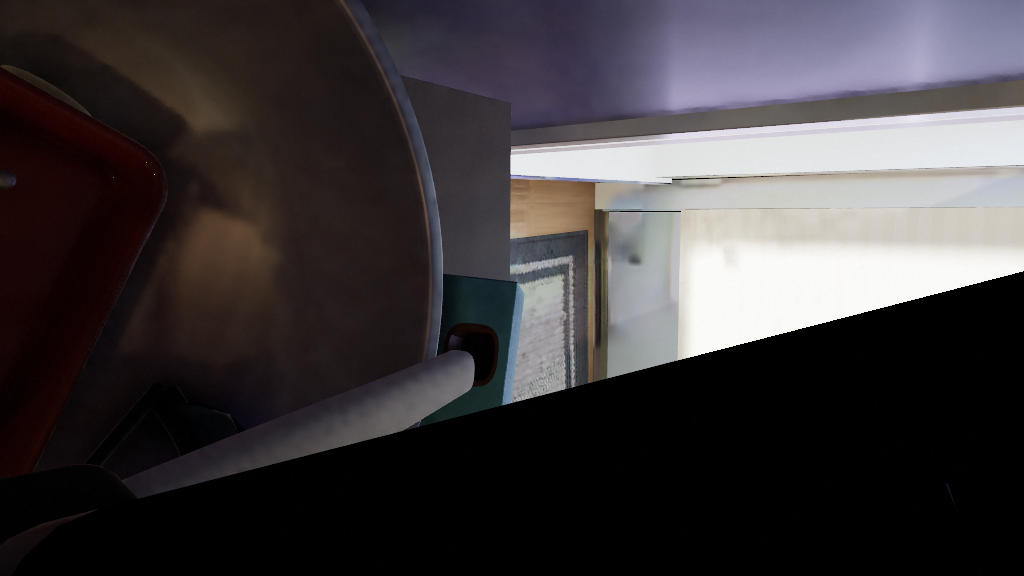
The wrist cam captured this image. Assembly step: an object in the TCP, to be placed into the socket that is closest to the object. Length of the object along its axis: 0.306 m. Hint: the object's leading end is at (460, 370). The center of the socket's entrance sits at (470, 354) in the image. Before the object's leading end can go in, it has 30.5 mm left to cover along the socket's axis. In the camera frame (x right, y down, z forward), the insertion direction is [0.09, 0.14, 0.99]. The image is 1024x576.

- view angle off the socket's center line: 9°

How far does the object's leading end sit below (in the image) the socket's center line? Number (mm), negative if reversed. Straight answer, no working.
5.1

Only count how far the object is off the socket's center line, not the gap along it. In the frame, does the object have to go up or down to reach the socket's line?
It has to go up in the frame.
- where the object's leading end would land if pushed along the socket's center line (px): (477, 370)

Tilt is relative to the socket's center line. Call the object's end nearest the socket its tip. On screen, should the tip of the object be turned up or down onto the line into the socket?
down

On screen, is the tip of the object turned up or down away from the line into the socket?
up
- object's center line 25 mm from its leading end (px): (415, 391)

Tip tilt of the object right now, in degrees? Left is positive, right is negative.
-14°

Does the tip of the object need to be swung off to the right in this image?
No.
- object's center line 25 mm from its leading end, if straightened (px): (440, 369)
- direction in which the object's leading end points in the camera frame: [0.33, -0.06, 0.94]

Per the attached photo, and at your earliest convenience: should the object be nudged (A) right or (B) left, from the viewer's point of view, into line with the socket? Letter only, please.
B

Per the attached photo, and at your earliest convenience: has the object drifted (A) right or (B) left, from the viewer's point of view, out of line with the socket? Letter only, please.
A
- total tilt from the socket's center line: 18°
